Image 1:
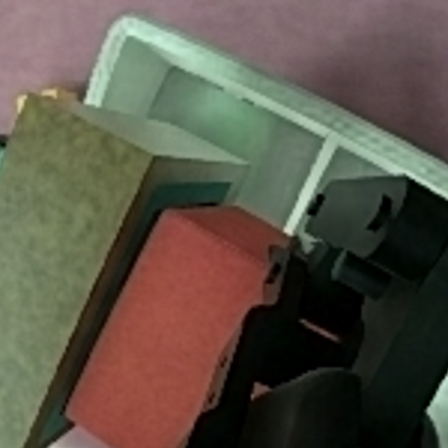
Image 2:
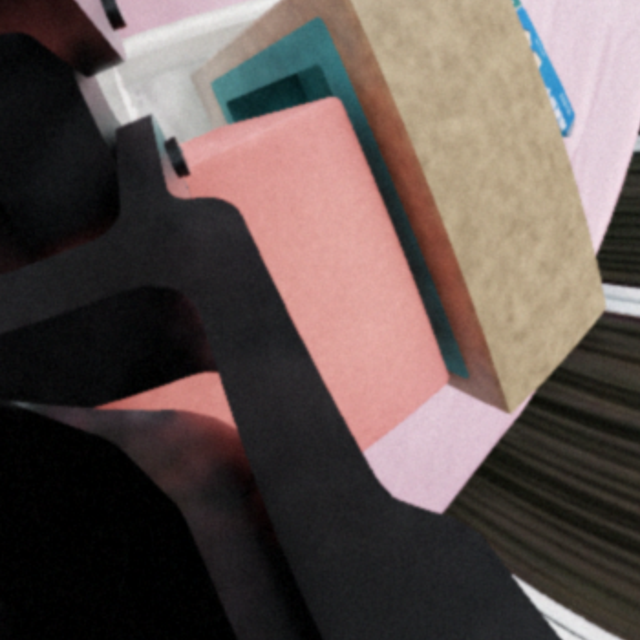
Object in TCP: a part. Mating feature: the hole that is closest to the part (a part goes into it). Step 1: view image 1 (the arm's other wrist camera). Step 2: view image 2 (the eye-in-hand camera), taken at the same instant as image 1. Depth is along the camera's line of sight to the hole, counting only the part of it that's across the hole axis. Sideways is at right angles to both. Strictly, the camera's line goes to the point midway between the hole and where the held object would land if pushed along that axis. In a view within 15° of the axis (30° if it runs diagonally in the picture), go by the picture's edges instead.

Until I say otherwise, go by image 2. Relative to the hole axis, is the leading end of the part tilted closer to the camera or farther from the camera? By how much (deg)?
3.9 deg farther

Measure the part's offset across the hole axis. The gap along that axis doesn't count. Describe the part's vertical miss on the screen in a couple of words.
Too far down

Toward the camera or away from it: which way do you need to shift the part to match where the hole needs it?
Away

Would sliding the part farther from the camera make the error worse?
No

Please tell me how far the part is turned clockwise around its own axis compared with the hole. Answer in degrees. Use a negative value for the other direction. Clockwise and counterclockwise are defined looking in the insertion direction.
0.2
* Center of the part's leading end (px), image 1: (156, 298)
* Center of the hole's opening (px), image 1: (146, 298)
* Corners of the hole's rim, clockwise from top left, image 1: (153, 210), (218, 201), (141, 356), (58, 416)
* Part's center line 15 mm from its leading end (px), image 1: (194, 323)
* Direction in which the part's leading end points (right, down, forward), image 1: [-0.83, -0.50, 0.25]
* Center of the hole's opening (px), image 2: (313, 206)
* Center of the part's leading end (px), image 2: (319, 237)
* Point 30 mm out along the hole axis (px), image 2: (217, 258)
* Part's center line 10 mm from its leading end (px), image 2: (287, 256)
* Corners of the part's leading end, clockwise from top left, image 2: (222, 125), (342, 92), (454, 379), (306, 313)
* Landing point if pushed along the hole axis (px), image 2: (337, 226)
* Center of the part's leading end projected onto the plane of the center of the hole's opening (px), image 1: (141, 290)
